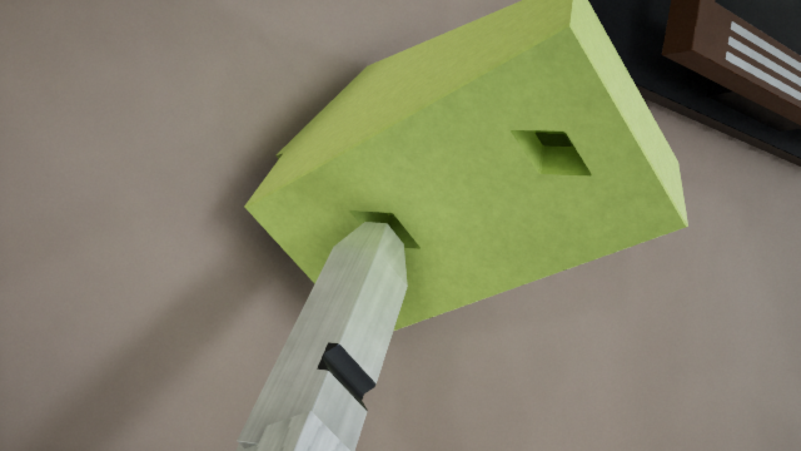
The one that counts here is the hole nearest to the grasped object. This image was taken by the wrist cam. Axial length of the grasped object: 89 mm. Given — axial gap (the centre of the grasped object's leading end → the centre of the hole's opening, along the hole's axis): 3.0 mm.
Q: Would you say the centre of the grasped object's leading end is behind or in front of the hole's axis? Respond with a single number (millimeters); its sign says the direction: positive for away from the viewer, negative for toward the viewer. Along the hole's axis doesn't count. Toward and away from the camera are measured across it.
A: -1.7
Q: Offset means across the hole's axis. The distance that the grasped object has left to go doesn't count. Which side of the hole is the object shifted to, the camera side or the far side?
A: The camera side, 1.7 mm.
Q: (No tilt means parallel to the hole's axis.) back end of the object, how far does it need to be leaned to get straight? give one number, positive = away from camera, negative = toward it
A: +3°
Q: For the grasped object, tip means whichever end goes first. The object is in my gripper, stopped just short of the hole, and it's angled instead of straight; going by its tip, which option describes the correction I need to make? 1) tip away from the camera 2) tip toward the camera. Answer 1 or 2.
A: 2
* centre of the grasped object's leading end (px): (384, 232)
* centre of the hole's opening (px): (385, 229)
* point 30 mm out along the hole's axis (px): (343, 327)
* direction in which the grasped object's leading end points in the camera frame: [0.21, -0.56, 0.80]
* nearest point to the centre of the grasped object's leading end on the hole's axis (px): (381, 238)
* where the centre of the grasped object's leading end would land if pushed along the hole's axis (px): (388, 224)
